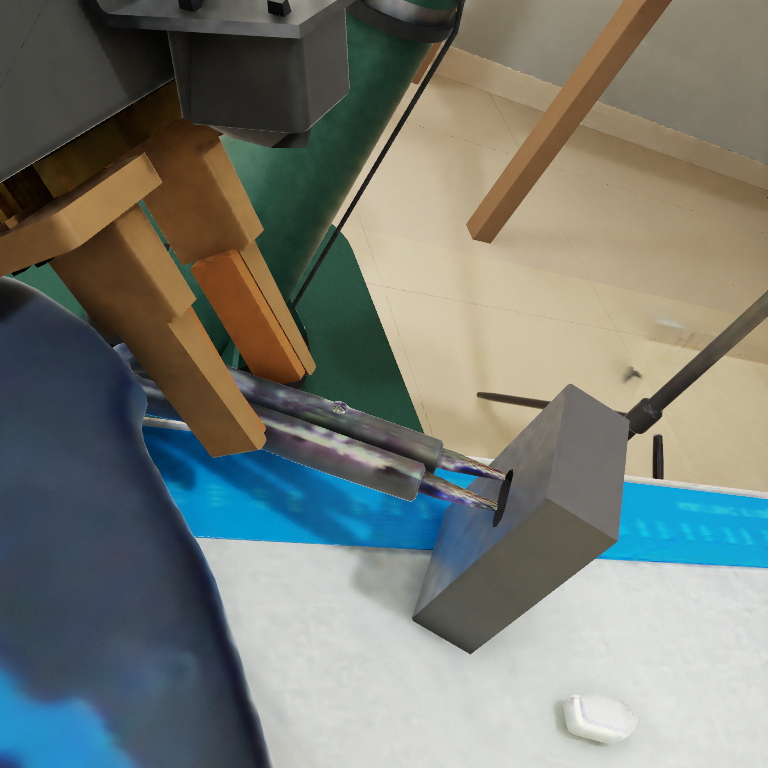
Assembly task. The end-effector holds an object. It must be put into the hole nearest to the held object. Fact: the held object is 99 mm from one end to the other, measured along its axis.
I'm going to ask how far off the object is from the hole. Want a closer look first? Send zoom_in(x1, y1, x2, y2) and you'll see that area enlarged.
zoom_in(200, 210, 540, 550)
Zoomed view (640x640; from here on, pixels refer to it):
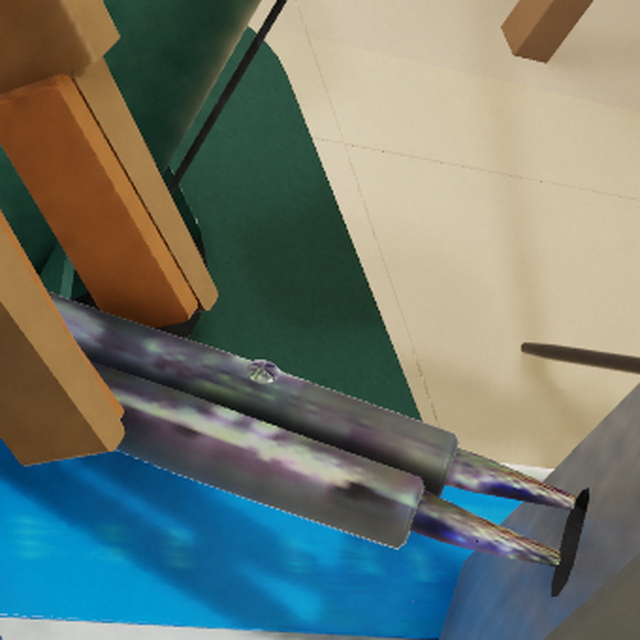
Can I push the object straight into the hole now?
No. Tilt the object's back end 13° toward the top of the picture and 13° to the near side, pivoting on its leading end. Then slide it straight in.
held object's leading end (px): (567, 531)
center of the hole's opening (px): (570, 541)
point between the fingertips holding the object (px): (122, 372)
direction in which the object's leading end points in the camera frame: [0.94, 0.32, -0.11]
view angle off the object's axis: 87°
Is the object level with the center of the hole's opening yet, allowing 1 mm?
yes
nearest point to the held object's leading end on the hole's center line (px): (564, 538)
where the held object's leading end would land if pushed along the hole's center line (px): (573, 534)
